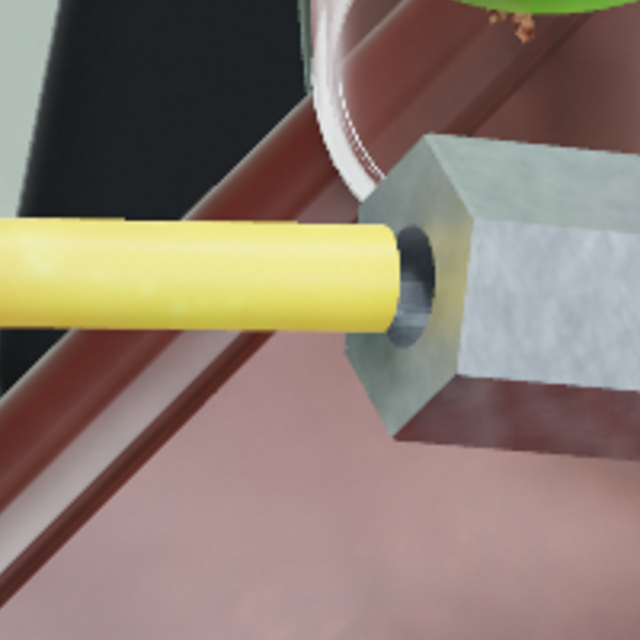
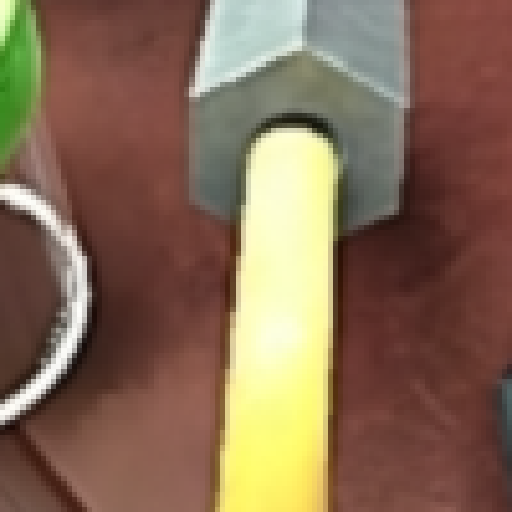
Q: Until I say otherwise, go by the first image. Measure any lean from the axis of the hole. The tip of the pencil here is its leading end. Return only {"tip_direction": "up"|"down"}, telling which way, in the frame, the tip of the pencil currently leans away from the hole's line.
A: {"tip_direction": "up"}
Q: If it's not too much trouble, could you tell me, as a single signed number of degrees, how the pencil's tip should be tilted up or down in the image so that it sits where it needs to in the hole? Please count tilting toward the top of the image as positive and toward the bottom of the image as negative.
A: -4°
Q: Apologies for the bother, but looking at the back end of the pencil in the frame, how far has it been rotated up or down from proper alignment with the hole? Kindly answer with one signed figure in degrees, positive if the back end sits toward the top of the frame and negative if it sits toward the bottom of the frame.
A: -4°
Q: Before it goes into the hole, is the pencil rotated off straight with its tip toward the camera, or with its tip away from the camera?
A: It's rotated with its tip toward the camera.
